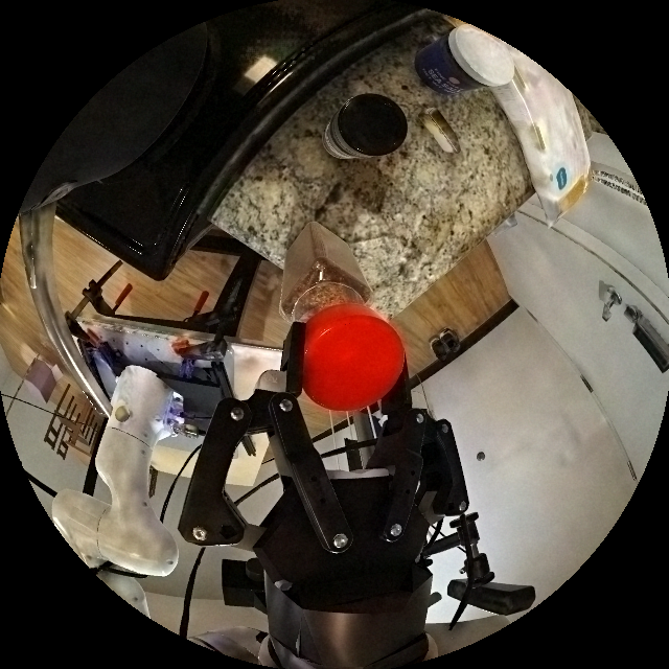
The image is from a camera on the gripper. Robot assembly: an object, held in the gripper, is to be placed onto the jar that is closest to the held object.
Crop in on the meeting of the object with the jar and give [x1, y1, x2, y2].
[260, 270, 420, 430]
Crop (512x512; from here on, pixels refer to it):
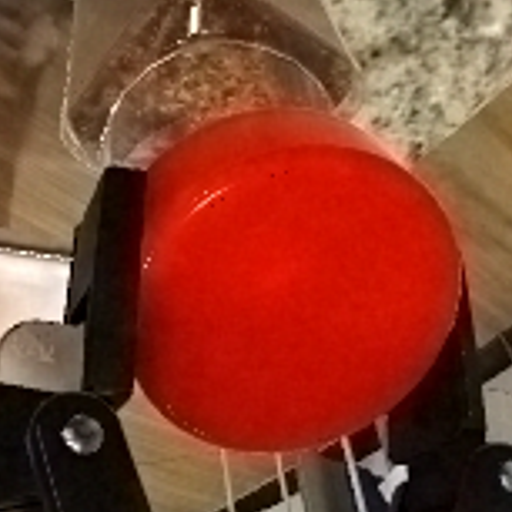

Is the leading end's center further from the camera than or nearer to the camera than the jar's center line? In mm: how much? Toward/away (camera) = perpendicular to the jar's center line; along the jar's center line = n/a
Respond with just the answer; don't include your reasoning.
Nearer, 4 mm

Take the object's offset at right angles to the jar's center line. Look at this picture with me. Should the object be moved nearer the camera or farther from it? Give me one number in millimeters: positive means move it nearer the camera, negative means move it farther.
-4 mm

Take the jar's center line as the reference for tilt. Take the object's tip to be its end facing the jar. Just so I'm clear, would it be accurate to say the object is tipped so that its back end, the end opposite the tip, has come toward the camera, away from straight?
Yes

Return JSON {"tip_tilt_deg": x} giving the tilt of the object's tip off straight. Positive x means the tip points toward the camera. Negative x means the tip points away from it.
{"tip_tilt_deg": -18}

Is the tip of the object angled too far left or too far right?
Too far left

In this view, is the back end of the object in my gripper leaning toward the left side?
No

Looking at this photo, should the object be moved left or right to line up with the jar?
It should be moved left.
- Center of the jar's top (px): [233, 210]
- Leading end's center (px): [269, 259]
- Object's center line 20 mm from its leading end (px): [302, 314]
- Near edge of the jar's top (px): [210, 107]
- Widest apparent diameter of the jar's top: 252 px
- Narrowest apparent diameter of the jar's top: 186 px
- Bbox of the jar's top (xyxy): [107, 105, 357, 294]
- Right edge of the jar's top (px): [357, 185]
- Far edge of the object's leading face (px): [300, 380]
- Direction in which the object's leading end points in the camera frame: [-0.22, -0.37, 0.90]
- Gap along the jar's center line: 19 mm
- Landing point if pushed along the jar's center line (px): [254, 192]
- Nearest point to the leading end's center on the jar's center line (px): [246, 278]
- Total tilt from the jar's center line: 20°
